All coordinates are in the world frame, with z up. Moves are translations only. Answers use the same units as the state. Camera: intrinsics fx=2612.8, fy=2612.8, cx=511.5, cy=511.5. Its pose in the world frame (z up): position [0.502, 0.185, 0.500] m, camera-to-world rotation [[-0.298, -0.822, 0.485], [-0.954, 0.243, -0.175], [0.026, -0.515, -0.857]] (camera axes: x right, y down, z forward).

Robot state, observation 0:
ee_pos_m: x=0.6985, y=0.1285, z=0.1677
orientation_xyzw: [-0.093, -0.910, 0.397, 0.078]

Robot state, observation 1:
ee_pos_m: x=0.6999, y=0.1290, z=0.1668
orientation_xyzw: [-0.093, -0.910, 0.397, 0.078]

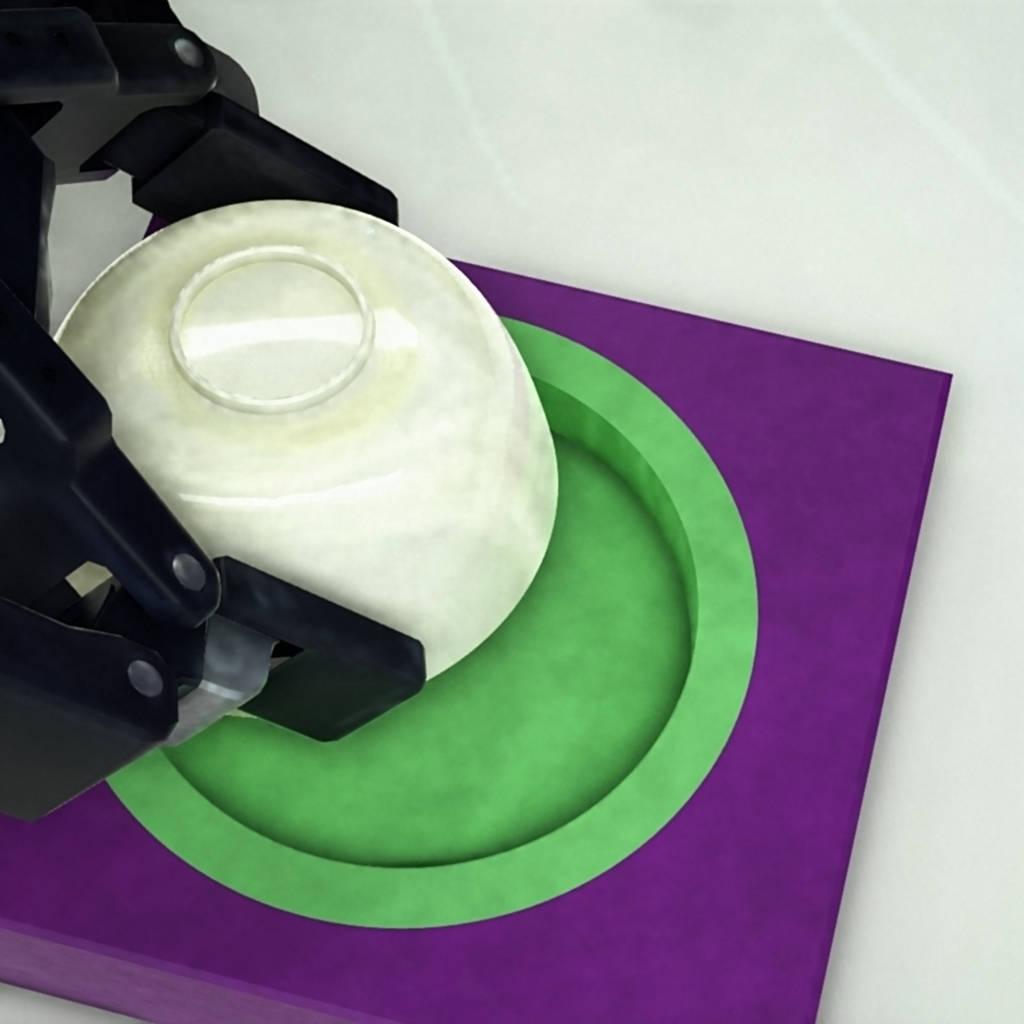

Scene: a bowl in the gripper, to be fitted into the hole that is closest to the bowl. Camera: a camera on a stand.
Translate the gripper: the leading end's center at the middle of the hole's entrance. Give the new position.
x=0.6793, y=0.1161, z=0.1611

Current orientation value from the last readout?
[-0.093, -0.910, 0.397, 0.078]
